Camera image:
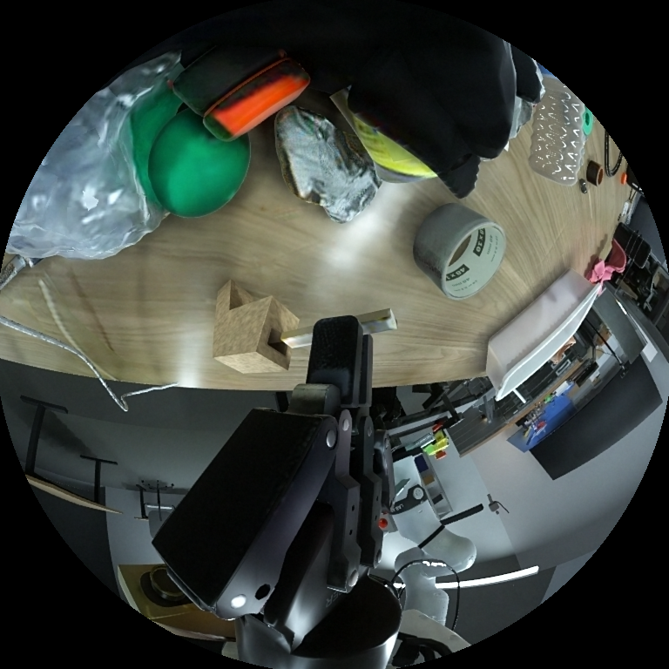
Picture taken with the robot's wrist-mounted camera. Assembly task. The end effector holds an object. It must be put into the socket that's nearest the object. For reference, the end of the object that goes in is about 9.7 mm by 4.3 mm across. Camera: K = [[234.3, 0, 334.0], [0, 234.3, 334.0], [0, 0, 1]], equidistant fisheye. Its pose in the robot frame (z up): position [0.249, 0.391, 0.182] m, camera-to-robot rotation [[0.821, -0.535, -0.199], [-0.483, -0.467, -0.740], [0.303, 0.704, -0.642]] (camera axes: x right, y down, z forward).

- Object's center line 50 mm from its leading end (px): (378, 321)

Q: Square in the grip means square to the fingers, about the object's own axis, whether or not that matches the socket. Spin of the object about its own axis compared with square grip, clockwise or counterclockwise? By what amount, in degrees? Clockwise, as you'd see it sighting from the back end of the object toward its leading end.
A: Clockwise, 10°
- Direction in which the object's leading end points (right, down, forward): [-0.88, 0.18, 0.43]
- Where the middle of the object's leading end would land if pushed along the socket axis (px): (278, 342)

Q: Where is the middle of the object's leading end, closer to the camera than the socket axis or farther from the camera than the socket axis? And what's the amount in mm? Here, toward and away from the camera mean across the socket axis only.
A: Closer, 0.1 mm

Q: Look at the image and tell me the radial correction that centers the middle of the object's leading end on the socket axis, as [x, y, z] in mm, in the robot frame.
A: [0.0, -0.2, 0.0]

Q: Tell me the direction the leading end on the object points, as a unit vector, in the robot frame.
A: [-0.91, 0.02, -0.42]

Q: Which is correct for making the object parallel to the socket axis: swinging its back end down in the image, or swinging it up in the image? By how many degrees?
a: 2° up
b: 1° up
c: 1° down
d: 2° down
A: d

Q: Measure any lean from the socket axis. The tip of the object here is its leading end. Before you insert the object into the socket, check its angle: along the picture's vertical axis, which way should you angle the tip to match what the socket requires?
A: Up

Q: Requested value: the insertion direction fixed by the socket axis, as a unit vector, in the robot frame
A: [-0.88, 0.00, -0.48]
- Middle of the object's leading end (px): (286, 340)
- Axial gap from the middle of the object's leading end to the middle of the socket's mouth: 5.7 mm

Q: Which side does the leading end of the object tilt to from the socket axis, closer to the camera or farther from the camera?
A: Closer
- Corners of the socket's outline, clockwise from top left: (271, 327), (289, 340), (285, 356), (267, 344)
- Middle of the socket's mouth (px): (278, 342)
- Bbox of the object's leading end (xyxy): [280, 332, 292, 348]
